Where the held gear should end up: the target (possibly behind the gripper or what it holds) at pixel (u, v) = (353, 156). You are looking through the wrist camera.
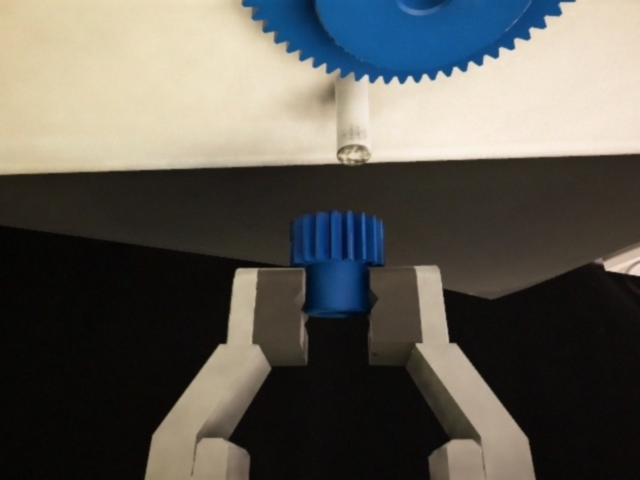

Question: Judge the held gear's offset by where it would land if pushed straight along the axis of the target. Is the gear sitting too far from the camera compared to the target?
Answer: Yes
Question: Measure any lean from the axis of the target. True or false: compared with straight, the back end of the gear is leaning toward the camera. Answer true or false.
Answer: false
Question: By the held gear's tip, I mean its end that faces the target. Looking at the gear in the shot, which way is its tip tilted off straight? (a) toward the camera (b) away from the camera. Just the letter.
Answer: a
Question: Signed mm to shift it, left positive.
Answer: -4.4 mm
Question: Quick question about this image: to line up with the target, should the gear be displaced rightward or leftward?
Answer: It should be displaced rightward.
